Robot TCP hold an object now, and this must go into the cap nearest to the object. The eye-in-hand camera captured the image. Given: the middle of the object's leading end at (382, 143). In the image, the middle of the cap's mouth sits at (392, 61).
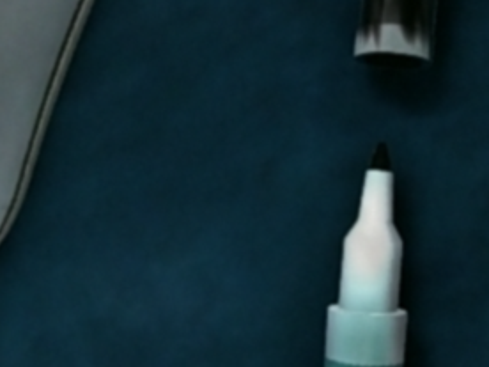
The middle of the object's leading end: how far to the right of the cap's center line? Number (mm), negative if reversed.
0
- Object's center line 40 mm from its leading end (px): (365, 337)
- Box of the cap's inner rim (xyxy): [362, 54, 423, 68]
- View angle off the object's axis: 83°
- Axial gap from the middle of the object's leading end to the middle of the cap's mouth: 18 mm
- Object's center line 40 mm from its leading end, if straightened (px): (365, 337)
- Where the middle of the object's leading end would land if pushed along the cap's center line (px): (391, 59)
